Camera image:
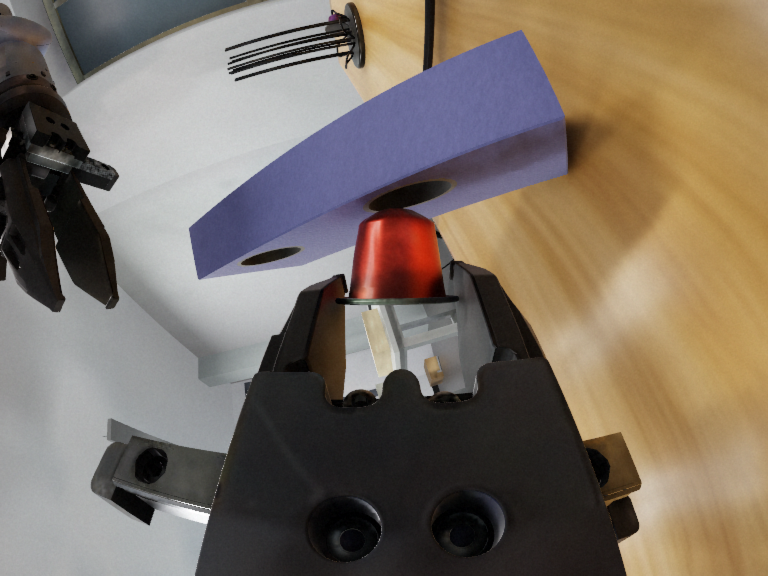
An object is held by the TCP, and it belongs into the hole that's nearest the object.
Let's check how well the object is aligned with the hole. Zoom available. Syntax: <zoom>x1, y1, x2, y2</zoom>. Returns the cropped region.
<zoom>300, 130, 520, 350</zoom>
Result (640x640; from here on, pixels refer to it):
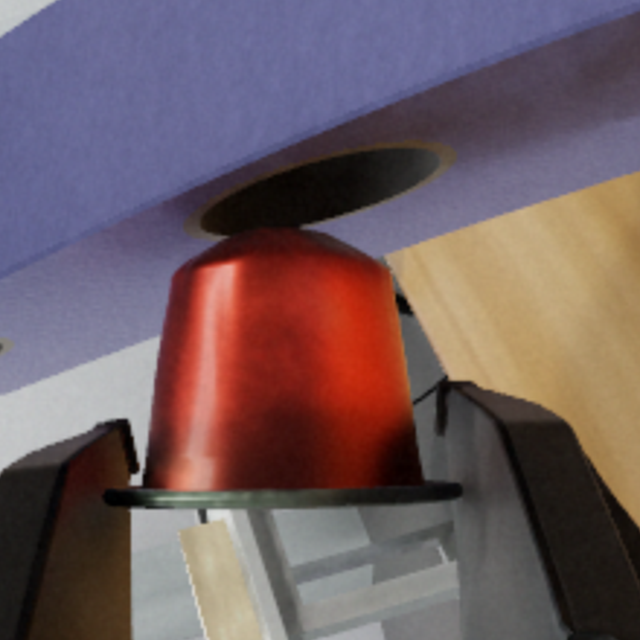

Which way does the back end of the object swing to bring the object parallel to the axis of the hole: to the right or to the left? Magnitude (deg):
14 degrees right

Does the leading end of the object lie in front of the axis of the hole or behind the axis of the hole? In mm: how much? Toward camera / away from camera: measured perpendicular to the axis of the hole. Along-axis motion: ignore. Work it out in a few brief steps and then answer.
Leading end at [278, 239], hole at [320, 194]
Gap along the axis ≈ 4.6 mm
Pushed straight in, it lands at [266, 198]
Its miss has a component of 10.1 px toward the viewer
Scale that way ≈ 2.19 px/mm
Offset = 10.1 / 2.19 = 4.6 mm
=> 4.6 mm in front

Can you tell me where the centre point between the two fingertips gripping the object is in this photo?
[285, 424]

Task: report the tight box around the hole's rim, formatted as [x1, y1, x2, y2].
[199, 147, 440, 235]

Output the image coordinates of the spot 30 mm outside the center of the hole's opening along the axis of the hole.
[394, 458]

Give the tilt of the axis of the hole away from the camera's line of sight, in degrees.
76

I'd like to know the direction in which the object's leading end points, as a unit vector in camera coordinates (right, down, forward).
[-0.02, -1.00, 0.00]

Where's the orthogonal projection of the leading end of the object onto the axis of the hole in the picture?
[332, 233]
